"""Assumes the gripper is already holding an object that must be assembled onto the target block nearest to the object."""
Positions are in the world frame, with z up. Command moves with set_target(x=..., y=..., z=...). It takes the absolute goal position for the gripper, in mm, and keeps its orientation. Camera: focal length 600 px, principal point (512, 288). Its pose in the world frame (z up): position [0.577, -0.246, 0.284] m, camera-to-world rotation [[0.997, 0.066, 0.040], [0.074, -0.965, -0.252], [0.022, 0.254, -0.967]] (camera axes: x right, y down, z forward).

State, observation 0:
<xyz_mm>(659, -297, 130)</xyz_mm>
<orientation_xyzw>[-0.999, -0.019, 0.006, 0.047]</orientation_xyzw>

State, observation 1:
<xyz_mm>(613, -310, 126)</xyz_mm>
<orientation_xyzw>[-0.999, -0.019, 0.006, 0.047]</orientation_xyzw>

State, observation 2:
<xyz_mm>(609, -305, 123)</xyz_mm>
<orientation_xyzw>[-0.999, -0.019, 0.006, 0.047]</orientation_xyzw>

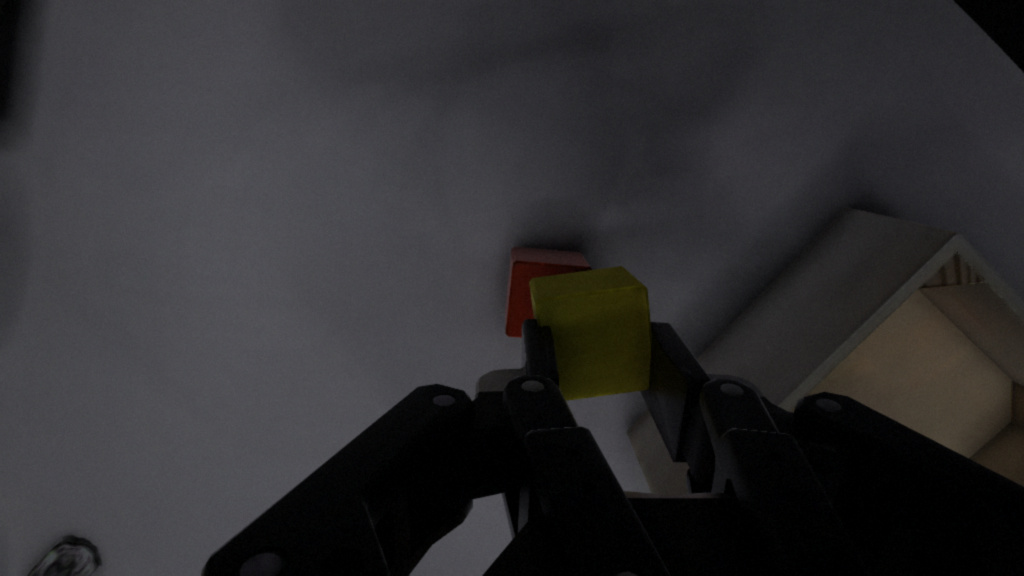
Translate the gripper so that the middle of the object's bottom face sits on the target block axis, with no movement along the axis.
set_target(x=601, y=-310, z=123)

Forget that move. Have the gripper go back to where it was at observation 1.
set_target(x=613, y=-310, z=126)

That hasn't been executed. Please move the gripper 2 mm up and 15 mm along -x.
set_target(x=594, y=-305, z=125)
